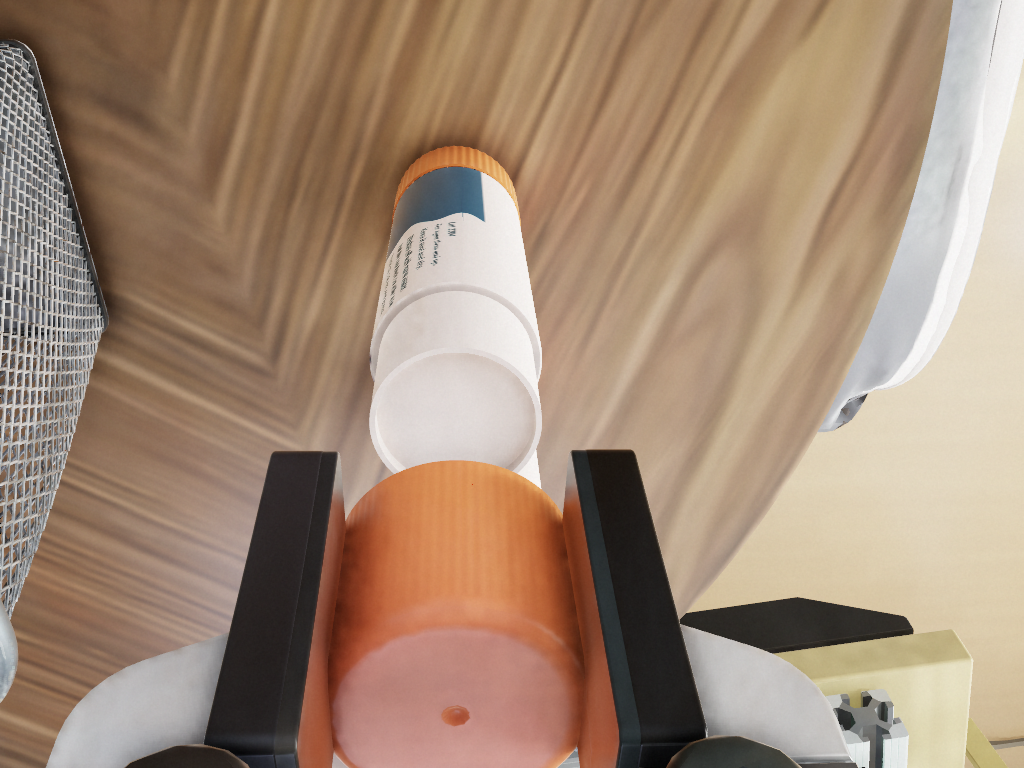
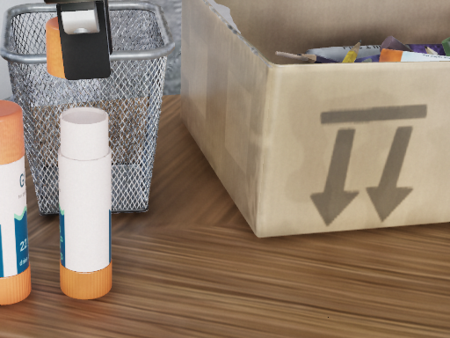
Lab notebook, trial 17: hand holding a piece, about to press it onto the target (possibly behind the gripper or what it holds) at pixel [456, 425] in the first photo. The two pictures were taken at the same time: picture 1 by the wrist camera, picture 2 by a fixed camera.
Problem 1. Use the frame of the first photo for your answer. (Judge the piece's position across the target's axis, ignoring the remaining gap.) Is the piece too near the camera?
No
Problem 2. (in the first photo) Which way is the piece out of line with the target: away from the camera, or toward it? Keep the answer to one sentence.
It is out of line away from the camera.
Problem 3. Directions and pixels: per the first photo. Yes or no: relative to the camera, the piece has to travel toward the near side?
Yes
